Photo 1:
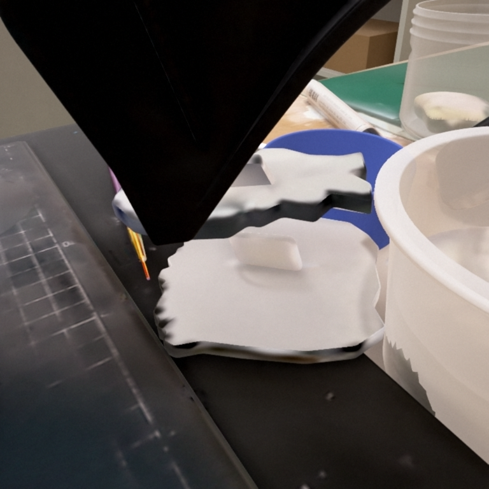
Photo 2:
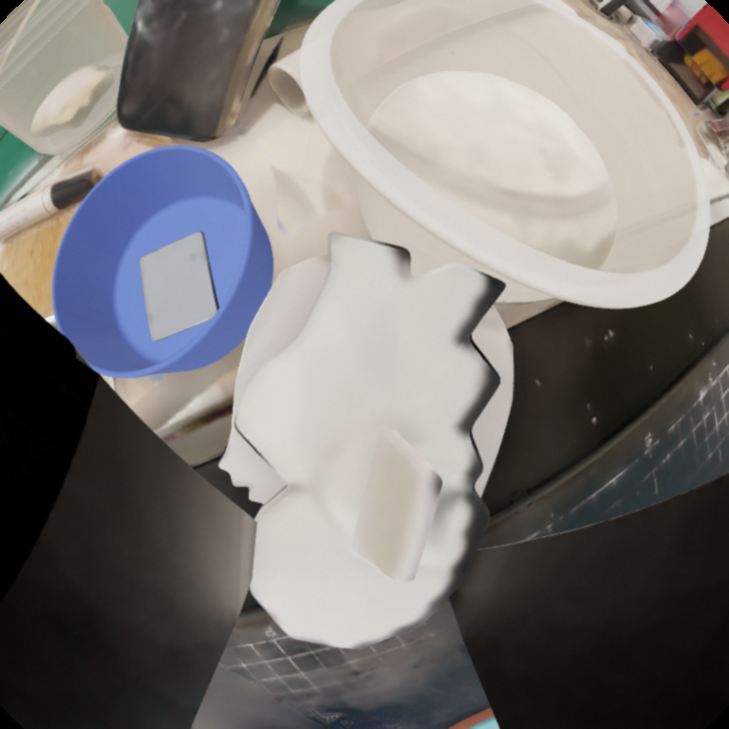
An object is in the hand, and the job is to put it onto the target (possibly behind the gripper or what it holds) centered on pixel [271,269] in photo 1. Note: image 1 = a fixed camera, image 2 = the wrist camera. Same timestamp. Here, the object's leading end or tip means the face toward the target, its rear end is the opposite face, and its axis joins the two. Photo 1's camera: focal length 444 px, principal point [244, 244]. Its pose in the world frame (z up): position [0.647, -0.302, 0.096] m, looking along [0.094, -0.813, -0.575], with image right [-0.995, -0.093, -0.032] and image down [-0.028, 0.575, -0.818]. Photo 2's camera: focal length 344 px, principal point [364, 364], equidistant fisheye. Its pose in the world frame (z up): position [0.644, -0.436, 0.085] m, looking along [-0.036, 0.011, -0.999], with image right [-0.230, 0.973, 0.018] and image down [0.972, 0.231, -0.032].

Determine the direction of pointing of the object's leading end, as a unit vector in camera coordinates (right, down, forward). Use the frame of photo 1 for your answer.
[0.12, 0.79, 0.60]
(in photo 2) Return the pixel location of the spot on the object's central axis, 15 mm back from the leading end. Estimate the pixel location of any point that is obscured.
[372, 517]
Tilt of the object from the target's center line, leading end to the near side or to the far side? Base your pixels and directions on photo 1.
far side
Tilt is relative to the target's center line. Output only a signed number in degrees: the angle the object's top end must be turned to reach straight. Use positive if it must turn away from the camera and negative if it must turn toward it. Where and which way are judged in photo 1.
1.9
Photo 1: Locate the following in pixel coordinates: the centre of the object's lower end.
[242, 195]
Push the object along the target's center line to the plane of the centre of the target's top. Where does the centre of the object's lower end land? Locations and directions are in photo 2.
[364, 445]
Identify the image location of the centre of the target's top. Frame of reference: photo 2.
[373, 410]
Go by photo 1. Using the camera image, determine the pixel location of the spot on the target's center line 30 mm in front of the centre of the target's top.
[271, 197]
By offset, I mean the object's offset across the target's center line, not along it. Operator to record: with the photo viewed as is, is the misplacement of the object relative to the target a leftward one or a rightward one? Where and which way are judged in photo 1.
Leftward
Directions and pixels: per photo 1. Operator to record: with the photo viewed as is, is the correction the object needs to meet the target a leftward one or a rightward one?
Rightward
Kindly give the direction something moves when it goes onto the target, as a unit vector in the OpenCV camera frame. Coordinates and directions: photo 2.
[-0.02, 0.03, 1.00]
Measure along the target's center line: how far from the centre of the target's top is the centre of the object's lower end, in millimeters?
30.5 mm
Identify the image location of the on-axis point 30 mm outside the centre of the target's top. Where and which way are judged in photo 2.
[381, 427]
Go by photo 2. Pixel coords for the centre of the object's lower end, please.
[367, 478]
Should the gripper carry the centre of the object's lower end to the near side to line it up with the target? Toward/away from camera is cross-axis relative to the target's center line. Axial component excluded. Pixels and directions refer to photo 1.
yes
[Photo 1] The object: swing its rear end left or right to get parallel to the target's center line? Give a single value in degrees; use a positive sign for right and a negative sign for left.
5.0
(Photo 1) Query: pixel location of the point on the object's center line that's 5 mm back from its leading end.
[240, 182]
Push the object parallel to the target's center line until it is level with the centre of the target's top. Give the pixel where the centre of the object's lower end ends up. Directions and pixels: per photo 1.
[245, 267]
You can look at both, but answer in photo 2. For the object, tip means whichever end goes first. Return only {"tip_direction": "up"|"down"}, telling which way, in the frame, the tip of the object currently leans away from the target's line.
{"tip_direction": "up"}
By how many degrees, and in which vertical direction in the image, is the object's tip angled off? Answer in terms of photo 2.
5.2° up
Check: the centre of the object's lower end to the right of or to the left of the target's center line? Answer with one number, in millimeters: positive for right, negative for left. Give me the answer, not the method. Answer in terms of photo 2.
-2.4
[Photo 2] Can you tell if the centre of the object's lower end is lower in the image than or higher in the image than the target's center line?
lower
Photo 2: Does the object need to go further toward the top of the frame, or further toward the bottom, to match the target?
Further toward the top
